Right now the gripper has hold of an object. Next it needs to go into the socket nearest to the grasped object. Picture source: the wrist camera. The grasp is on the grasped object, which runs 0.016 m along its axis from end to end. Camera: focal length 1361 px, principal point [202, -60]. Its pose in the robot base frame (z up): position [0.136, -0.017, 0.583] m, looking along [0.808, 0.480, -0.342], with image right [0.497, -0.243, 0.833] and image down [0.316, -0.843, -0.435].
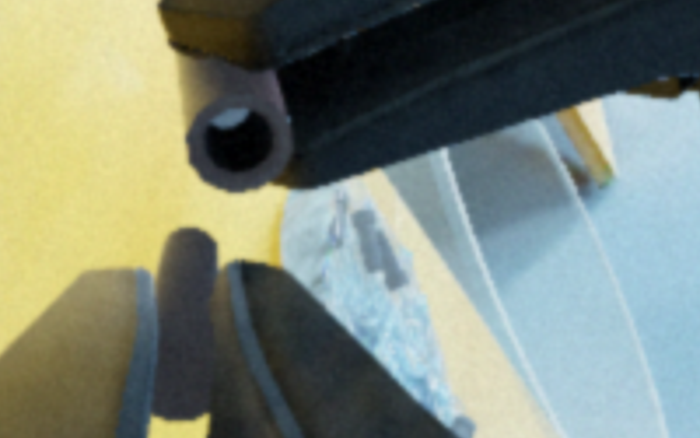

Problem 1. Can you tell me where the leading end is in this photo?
[190, 251]
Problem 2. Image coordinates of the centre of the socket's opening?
[239, 144]
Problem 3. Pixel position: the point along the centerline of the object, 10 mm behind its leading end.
[182, 329]
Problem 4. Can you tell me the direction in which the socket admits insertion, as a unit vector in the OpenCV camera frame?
[-0.04, -0.26, 0.96]
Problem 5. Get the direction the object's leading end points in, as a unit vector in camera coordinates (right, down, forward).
[0.05, -0.35, 0.94]
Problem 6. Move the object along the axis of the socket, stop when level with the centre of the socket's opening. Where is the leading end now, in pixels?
[189, 243]
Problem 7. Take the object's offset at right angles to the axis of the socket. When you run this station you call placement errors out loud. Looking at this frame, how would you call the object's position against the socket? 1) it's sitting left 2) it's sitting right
1
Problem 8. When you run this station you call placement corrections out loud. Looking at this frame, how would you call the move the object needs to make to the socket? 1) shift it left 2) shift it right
2
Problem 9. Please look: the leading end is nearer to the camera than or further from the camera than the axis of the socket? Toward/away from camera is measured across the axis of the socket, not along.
further
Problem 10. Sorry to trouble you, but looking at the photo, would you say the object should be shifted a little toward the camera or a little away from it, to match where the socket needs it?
toward
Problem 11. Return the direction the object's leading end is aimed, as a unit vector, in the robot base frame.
[0.67, 0.73, -0.13]
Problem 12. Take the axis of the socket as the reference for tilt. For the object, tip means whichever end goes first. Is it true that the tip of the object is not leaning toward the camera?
No
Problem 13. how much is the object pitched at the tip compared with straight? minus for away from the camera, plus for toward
+5°
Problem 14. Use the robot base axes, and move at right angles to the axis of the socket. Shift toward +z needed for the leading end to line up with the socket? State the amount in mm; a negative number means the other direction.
8
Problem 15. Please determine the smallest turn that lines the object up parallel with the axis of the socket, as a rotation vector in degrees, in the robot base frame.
[-5, 5, -2]
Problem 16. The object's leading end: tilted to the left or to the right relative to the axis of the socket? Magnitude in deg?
6 deg right
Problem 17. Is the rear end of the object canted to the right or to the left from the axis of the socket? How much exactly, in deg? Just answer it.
6 deg left
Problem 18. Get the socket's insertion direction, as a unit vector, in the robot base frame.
[0.68, 0.69, -0.25]
